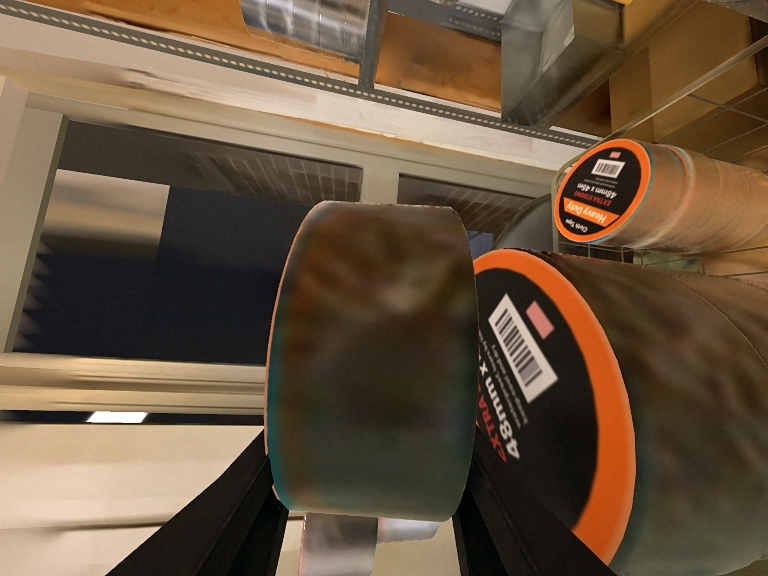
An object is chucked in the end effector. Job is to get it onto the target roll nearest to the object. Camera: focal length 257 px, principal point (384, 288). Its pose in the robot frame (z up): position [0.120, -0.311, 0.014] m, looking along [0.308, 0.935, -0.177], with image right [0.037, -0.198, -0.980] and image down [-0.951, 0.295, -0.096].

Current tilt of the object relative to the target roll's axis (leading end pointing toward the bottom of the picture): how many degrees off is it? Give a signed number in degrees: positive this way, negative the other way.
1.0

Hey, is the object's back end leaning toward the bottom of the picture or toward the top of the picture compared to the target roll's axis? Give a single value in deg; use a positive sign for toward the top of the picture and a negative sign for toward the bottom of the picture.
1.0

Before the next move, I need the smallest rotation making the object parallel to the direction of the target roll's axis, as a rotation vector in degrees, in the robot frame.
[11, -1, 0]

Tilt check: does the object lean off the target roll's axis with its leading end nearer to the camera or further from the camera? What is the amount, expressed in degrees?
nearer, 11.4 degrees

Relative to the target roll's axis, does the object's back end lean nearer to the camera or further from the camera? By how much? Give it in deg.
further, 11.4 degrees

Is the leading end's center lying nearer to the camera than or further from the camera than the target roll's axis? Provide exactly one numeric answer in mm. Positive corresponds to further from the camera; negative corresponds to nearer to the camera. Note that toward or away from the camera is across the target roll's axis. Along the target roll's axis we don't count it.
4

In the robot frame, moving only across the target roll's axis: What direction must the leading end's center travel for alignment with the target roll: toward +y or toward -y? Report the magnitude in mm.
-y, 4 mm

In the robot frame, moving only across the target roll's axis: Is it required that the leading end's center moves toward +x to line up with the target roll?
no

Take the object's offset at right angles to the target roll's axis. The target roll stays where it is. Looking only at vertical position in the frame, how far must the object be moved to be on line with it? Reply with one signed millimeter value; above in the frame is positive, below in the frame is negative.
-16 mm
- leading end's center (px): (434, 346)
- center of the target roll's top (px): (482, 383)
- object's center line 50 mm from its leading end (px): (330, 340)
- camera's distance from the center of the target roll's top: 13.4 cm
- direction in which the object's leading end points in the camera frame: [1.00, 0.06, -0.02]
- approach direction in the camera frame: [0.98, 0.10, 0.18]
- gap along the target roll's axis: 22 mm
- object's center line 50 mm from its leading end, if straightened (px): (327, 340)
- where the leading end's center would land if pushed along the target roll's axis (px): (475, 349)
